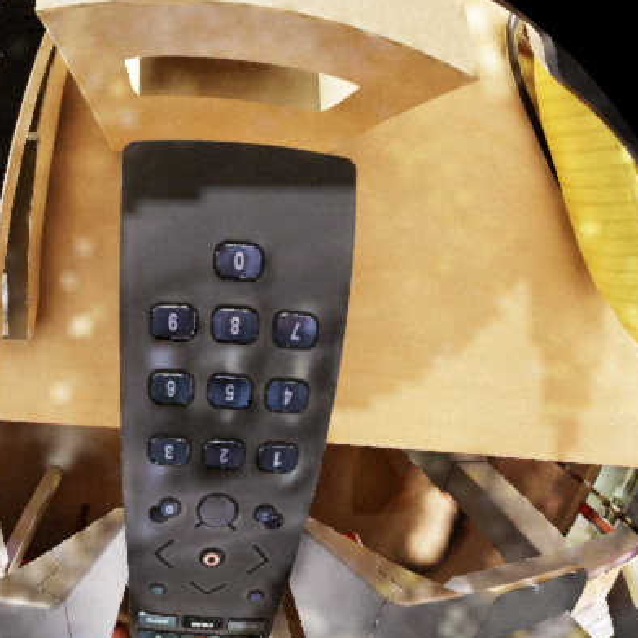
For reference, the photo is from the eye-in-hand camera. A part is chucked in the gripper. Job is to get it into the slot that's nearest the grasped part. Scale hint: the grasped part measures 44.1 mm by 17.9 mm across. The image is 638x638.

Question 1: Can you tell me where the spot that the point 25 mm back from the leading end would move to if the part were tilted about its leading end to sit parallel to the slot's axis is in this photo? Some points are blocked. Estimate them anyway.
(237, 269)
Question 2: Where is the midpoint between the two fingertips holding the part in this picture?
(204, 528)
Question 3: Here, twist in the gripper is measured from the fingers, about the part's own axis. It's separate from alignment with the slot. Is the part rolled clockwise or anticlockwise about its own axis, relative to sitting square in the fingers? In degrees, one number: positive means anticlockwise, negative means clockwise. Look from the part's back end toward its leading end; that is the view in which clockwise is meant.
3.6
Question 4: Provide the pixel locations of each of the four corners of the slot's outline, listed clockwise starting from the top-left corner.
(124, 56), (362, 84), (324, 113), (133, 96)
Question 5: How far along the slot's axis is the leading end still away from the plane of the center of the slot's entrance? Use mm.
20 mm
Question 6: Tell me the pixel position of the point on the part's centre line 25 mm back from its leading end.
(235, 269)
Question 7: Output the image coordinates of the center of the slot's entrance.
(240, 82)
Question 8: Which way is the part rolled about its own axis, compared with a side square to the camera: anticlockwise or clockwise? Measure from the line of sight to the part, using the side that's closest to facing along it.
clockwise
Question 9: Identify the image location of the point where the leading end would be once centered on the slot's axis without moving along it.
(241, 160)
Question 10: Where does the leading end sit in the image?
(239, 153)
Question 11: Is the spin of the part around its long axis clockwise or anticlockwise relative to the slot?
anticlockwise
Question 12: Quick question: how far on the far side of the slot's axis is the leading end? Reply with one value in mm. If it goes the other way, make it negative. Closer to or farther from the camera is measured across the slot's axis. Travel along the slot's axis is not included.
-6
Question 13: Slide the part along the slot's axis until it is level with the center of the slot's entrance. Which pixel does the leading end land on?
(238, 71)
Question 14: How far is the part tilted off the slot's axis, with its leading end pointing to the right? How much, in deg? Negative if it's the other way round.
0.9
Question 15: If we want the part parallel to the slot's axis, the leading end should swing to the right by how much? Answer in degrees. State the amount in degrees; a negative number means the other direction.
-0.9
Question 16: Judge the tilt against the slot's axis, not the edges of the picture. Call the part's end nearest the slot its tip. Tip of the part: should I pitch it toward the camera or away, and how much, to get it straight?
Toward, 1.5°
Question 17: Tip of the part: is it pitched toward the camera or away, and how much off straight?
Away, 1.5°
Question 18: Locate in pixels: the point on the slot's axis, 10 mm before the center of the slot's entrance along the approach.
(241, 119)
